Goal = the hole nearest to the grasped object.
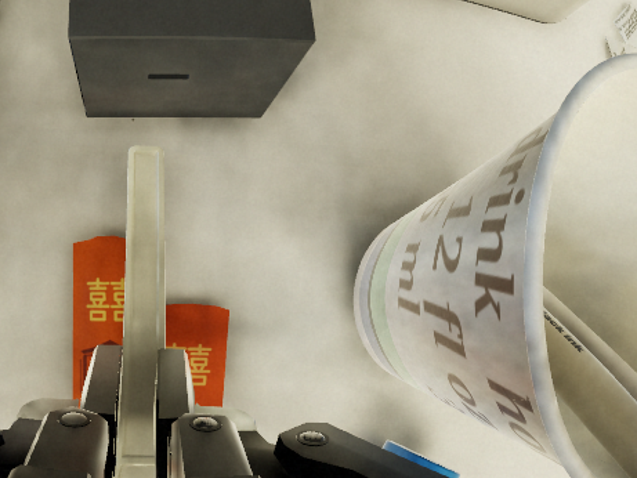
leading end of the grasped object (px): (146, 147)
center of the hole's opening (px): (168, 76)
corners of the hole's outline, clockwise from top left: (148, 73), (189, 74), (188, 79), (148, 79)
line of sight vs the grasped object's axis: 73.8°
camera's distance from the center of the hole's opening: 16.2 cm
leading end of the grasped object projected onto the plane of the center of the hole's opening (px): (145, 74)
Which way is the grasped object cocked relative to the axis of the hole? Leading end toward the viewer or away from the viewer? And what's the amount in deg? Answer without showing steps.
away, 1.3°
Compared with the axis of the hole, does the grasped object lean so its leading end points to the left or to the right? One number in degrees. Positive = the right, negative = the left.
0.9
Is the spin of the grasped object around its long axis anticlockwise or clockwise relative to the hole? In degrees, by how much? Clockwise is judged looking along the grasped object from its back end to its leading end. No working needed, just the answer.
clockwise, 0.8°
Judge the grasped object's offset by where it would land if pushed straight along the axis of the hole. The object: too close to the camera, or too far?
Too close
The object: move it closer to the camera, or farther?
Farther
